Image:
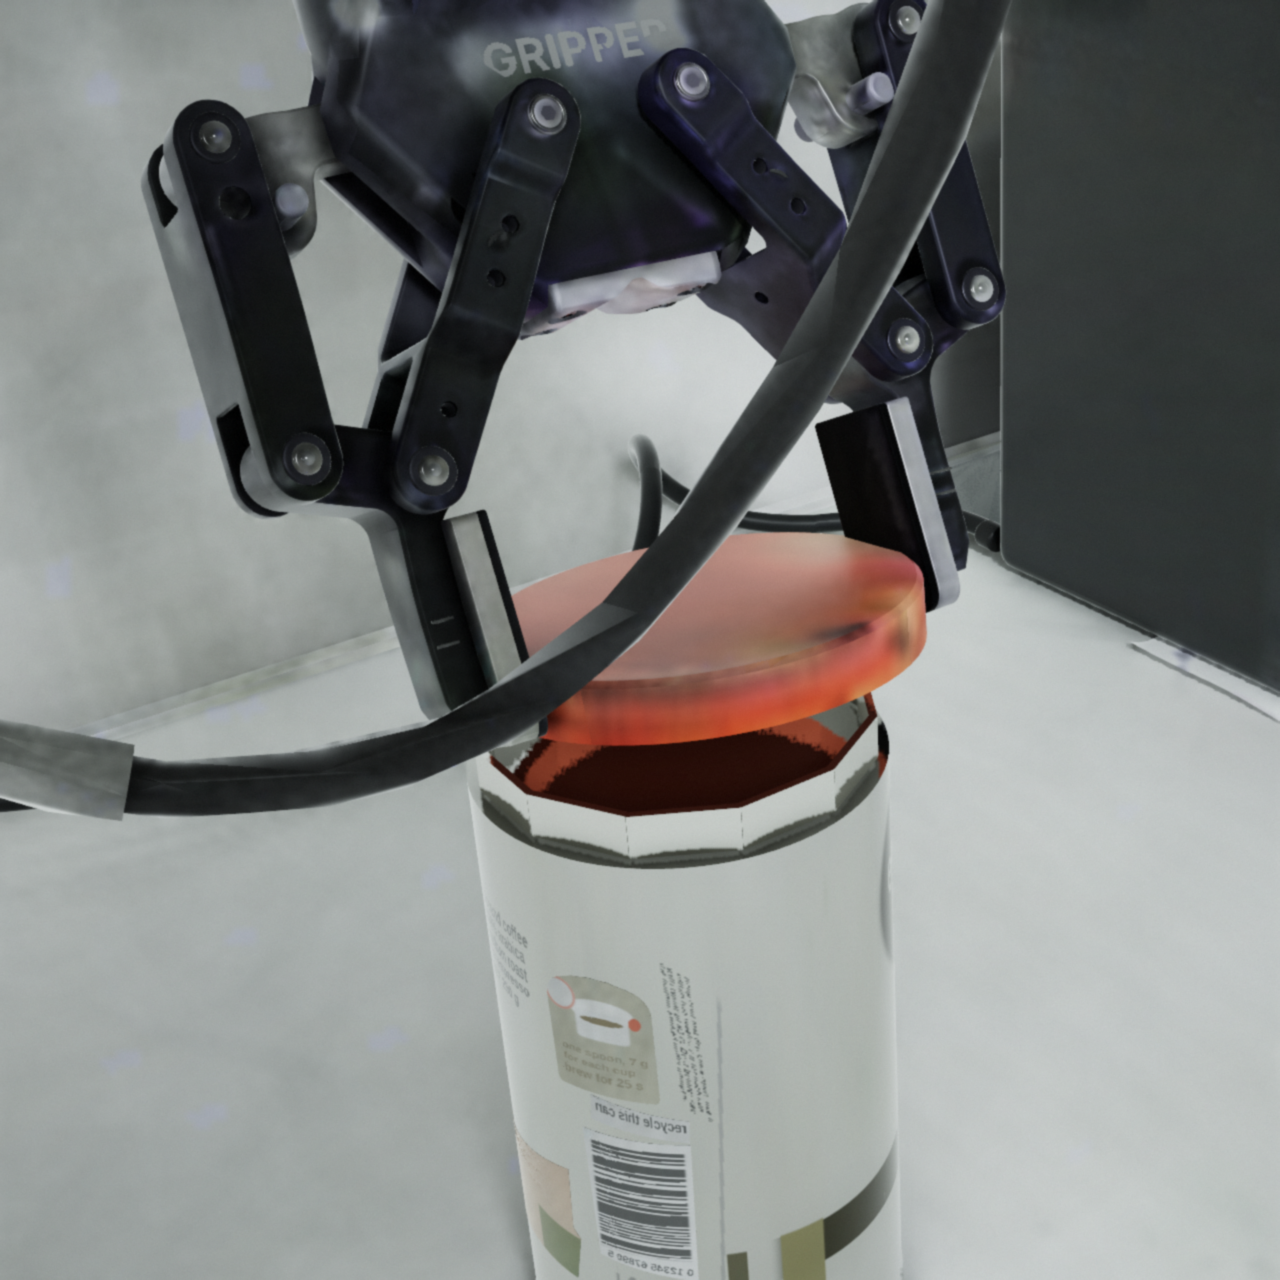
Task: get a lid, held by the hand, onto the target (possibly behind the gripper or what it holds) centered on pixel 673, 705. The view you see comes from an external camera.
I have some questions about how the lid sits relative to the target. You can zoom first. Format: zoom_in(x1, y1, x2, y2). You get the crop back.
zoom_in(380, 300, 1170, 1090)
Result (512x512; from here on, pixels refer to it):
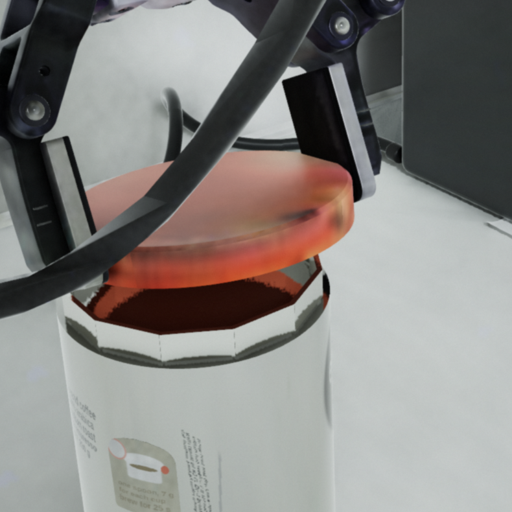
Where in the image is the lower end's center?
[209, 232]
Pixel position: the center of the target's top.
[189, 262]
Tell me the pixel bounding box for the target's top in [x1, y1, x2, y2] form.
[60, 204, 319, 333]
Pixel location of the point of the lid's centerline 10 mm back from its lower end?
[203, 196]
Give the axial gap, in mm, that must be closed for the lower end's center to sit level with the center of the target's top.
7.2 mm
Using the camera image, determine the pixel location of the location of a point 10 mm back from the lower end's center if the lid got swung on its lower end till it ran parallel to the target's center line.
[207, 198]
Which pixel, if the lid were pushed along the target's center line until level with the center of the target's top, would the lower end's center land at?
[211, 256]
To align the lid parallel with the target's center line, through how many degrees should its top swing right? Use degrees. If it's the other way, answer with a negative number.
4.4
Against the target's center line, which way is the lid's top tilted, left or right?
Left
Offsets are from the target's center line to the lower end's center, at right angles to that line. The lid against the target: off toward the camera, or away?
away
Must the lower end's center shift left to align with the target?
Yes
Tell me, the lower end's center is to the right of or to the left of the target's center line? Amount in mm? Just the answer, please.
5.7 mm right
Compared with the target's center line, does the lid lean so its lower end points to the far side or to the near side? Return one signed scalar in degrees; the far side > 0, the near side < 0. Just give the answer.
-9.3
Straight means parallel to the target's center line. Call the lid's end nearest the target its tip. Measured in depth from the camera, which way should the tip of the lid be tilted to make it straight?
Away from the camera
